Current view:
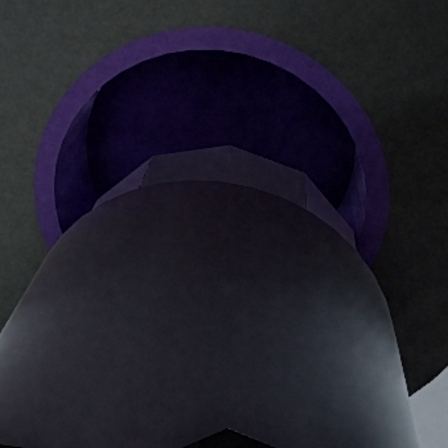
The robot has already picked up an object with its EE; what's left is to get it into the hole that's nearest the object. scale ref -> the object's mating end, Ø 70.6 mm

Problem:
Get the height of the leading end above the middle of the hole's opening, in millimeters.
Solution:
14 mm
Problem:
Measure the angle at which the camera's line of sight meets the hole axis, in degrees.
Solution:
22 degrees
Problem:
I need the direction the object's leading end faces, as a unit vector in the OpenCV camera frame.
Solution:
[0.21, -0.38, 0.90]
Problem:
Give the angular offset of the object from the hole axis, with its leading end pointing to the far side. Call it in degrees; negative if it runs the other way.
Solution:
0
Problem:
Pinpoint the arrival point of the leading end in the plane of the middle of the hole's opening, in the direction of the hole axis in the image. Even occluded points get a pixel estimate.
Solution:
[219, 252]
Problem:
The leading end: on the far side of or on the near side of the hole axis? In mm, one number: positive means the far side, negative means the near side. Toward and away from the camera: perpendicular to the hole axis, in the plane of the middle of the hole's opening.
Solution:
12
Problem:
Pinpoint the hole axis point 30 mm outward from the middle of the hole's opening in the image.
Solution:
[190, 256]
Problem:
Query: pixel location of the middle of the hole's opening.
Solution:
[204, 201]
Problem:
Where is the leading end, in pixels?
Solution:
[214, 279]
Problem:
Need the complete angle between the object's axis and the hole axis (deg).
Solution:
0 degrees
